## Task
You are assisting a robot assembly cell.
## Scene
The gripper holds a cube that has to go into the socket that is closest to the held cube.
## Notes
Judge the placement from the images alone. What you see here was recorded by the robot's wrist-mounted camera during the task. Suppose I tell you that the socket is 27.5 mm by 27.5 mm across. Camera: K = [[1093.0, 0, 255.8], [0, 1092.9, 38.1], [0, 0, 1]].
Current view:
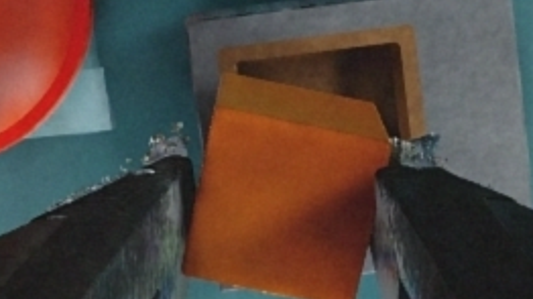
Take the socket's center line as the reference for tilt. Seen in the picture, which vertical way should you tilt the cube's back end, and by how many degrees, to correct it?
Up, 5°

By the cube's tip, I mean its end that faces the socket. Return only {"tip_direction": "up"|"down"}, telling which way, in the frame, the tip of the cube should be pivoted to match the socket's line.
{"tip_direction": "down"}

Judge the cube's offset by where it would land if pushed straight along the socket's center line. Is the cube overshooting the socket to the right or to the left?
left

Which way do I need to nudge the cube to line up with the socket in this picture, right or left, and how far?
Right, 7.6 mm

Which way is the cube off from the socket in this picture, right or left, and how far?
Left, 7.6 mm

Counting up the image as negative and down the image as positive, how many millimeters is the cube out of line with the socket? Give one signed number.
+3.0 mm

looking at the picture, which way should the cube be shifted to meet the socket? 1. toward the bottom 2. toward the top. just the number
2

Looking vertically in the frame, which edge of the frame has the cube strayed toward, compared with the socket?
The bottom edge

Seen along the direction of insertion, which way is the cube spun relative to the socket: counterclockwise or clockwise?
It's spun clockwise.

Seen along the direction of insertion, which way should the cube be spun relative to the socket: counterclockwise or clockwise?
It should be spun counterclockwise.

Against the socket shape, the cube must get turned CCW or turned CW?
CCW

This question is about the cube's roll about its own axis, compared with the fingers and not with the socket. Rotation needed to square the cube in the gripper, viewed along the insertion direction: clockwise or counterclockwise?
Counterclockwise

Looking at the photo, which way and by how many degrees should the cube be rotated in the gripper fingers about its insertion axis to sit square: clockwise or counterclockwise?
counterclockwise, 15°

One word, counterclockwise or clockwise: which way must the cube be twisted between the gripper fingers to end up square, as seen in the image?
counterclockwise
